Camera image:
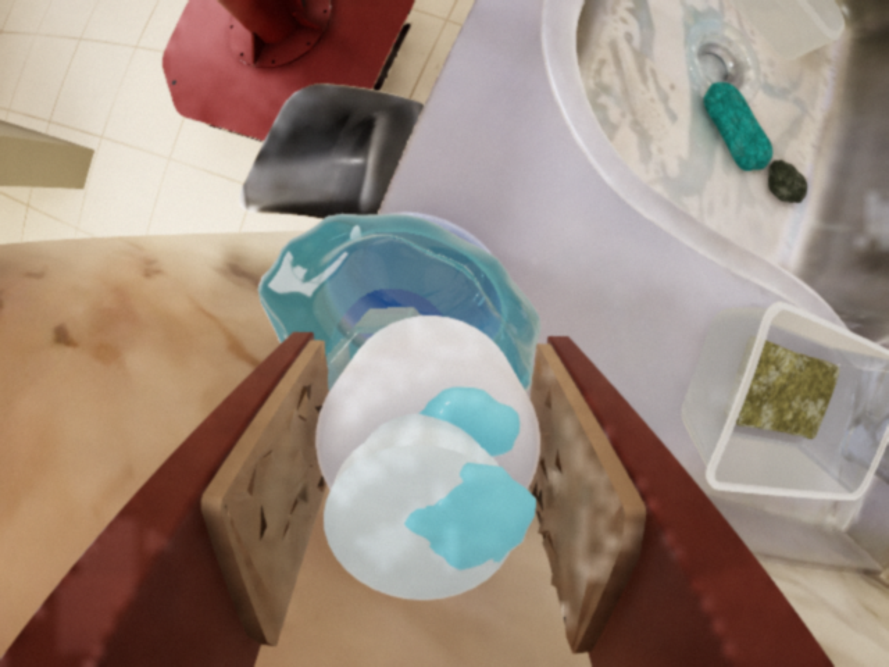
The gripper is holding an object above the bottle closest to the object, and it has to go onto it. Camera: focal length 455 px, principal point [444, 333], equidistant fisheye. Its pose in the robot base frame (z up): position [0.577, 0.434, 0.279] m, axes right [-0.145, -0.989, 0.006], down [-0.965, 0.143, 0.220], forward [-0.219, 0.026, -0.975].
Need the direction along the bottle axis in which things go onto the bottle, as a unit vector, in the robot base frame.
[0.00, 0.00, -1.00]
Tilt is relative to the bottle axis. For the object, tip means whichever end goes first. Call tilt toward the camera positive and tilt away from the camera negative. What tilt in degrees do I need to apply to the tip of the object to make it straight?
+2.4°
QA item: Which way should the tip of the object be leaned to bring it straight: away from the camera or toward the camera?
The tip should be leaned 2.4° toward the camera.
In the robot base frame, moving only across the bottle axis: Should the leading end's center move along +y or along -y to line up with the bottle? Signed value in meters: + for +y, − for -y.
0.009
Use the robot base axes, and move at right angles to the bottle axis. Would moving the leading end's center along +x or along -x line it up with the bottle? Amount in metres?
+x, 0.002 m
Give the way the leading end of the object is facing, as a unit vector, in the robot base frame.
[-0.04, 0.01, -1.00]
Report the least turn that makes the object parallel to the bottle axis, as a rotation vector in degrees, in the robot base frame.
[-1, -2, 0]
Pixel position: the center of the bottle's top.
[383, 387]
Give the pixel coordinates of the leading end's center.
[429, 403]
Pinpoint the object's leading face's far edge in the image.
[412, 479]
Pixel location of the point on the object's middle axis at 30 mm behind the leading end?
[425, 489]
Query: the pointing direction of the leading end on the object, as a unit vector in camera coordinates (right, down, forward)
[-0.02, -0.18, 0.98]
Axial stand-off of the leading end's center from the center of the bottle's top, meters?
0.007 m
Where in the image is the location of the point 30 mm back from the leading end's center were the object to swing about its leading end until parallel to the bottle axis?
[423, 497]
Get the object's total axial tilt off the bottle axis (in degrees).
2.4°
